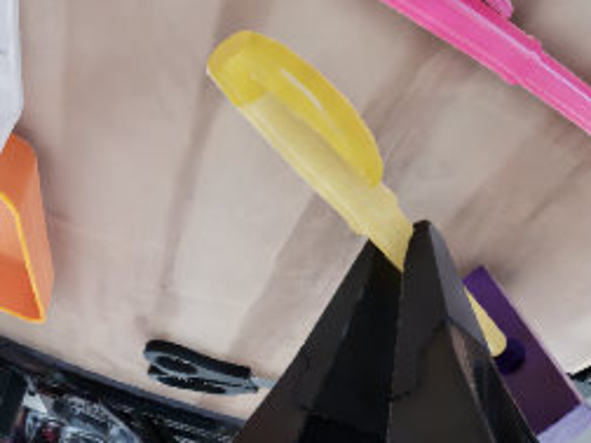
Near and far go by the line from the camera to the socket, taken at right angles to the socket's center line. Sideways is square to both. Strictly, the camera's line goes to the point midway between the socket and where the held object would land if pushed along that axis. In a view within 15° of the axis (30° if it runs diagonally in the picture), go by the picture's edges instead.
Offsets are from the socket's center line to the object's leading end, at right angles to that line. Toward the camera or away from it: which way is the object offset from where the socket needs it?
Away
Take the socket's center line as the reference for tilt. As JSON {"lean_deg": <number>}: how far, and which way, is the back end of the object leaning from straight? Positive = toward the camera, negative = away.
{"lean_deg": 5}
